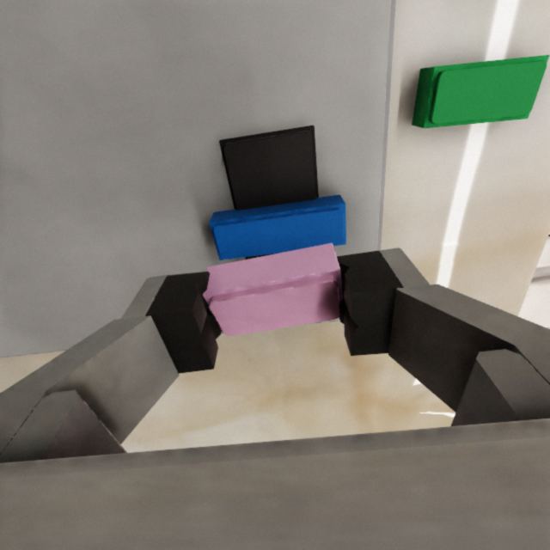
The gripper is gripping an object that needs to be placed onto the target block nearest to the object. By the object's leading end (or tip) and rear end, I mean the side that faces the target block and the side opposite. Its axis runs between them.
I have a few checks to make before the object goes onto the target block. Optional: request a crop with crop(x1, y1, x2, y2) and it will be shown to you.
crop(150, 160, 400, 410)
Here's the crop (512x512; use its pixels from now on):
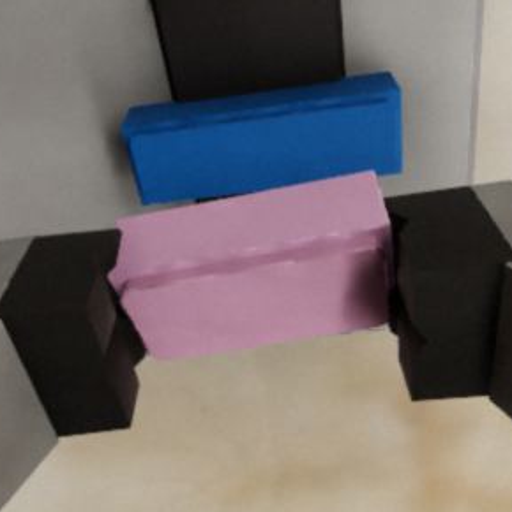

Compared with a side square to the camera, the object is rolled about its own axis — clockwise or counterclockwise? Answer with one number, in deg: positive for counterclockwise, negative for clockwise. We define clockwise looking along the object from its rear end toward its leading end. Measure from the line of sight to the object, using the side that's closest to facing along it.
10

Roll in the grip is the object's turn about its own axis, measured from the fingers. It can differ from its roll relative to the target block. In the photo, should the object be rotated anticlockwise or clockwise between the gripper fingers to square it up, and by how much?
It should be rotated 5° clockwise between the fingers.

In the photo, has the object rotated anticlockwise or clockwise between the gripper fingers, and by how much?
It has rotated 5° anticlockwise between the fingers.

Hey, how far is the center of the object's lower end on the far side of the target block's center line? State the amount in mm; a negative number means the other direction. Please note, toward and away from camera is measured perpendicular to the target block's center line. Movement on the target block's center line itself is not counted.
-1.9

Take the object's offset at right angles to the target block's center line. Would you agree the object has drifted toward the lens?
Yes

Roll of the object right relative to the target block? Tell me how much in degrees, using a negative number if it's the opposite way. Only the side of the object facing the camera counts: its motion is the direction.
-4

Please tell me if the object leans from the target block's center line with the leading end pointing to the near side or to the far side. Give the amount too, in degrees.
10° to the near side

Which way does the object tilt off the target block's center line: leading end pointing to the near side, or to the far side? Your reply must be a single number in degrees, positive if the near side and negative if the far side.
10
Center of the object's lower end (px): (255, 242)
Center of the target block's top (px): (264, 155)
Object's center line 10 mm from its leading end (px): (258, 300)
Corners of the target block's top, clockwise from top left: (124, 136), (397, 99), (398, 174), (144, 206)
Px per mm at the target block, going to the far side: 5.3

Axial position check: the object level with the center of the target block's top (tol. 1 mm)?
No
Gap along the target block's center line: 30.2 mm
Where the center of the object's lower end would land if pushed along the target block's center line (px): (254, 145)
